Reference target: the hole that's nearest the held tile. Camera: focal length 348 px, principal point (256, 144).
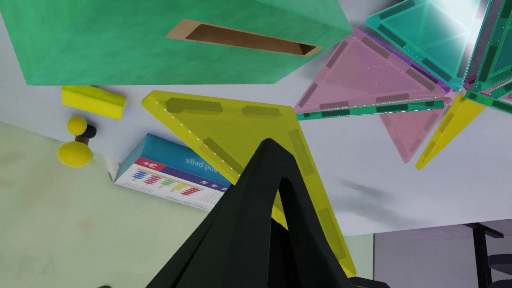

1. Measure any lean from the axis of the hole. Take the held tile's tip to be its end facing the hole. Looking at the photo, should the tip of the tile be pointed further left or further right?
It should be pointed further left.
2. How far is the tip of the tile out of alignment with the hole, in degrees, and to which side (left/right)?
4 degrees, right
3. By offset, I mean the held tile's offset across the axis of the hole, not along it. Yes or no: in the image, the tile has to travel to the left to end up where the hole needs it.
No
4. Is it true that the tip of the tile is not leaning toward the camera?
Yes
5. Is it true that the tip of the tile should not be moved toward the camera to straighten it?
No
